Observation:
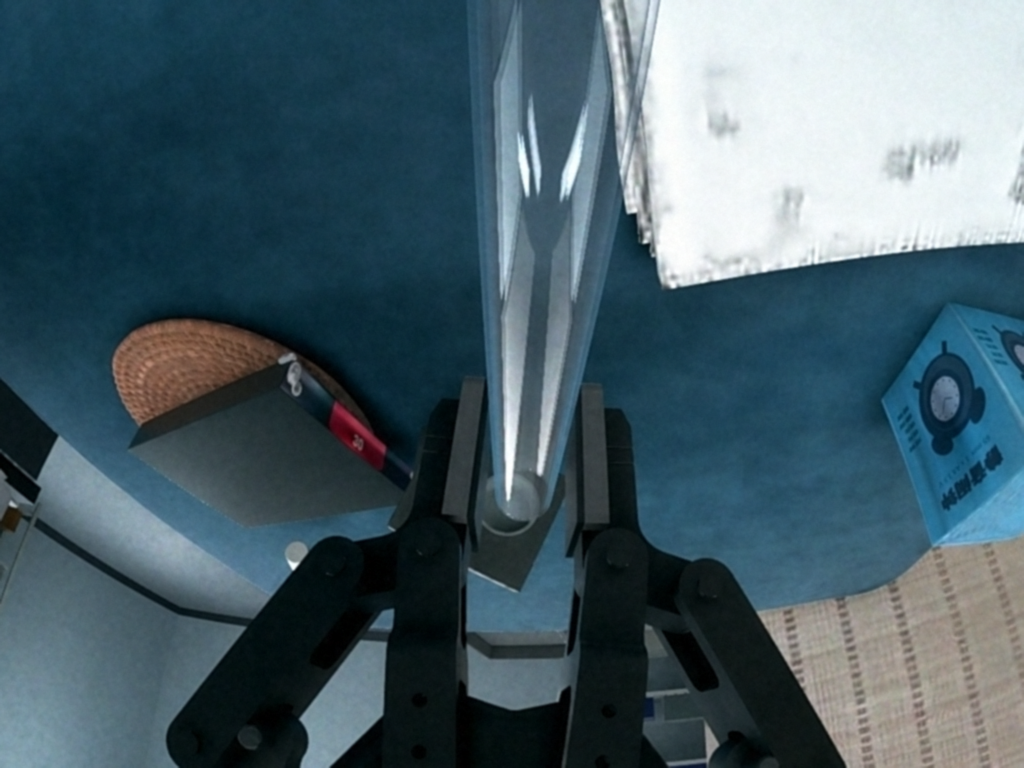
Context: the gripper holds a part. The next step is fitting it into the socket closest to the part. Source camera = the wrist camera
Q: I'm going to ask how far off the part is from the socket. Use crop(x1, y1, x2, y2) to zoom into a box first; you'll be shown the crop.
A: crop(430, 390, 630, 590)
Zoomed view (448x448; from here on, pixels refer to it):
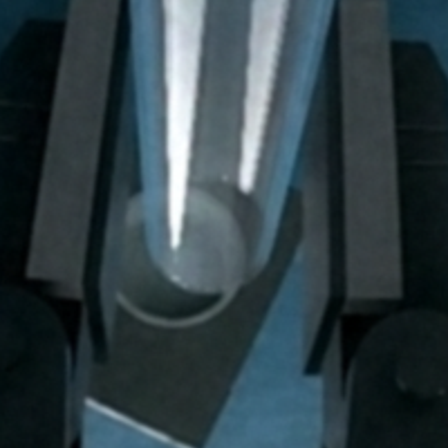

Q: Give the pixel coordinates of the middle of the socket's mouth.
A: [173, 255]

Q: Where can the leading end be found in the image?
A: [209, 234]

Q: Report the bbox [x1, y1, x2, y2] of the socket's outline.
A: [108, 192, 238, 319]

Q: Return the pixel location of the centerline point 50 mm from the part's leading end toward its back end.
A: [221, 105]

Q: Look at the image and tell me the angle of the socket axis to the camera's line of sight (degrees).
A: 9°

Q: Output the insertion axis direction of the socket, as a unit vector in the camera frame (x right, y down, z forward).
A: [-0.06, 0.37, 0.93]

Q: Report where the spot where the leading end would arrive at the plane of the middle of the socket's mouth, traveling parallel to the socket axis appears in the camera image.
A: [206, 242]

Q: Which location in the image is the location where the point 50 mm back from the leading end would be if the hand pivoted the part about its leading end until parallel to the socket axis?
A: [243, 159]

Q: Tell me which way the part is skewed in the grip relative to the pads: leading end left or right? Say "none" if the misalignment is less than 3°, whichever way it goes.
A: none

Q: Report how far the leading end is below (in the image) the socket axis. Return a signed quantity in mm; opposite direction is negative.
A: -2.1

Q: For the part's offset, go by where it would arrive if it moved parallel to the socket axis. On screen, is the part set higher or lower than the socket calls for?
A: higher

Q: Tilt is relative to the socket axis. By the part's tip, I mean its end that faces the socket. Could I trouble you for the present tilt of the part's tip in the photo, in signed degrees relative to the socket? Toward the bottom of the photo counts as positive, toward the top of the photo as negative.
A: +8°

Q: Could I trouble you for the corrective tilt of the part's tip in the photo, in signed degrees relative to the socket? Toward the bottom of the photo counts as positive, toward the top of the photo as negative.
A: -8°

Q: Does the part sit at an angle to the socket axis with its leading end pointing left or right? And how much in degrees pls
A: right, 3°

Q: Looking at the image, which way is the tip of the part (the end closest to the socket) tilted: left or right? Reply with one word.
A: right
